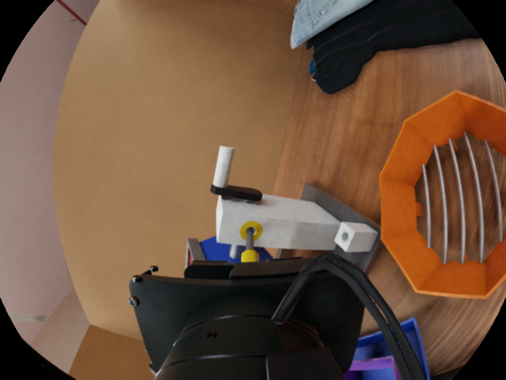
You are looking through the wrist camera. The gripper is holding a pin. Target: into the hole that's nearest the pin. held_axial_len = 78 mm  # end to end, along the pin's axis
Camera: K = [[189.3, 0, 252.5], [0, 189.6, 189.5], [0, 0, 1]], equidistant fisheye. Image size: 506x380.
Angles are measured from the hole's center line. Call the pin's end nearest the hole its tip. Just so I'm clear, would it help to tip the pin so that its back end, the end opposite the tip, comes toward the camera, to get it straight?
Yes

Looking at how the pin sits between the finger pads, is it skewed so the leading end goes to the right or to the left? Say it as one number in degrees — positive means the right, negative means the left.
0.3

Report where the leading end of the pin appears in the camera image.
(249, 232)

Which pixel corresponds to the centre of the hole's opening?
(251, 231)

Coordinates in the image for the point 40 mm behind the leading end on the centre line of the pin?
(250, 258)

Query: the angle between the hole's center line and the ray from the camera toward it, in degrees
30.7 deg

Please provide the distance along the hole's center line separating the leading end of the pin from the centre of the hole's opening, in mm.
1.2 mm

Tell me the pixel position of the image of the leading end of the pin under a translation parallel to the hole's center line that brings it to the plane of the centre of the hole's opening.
(249, 231)
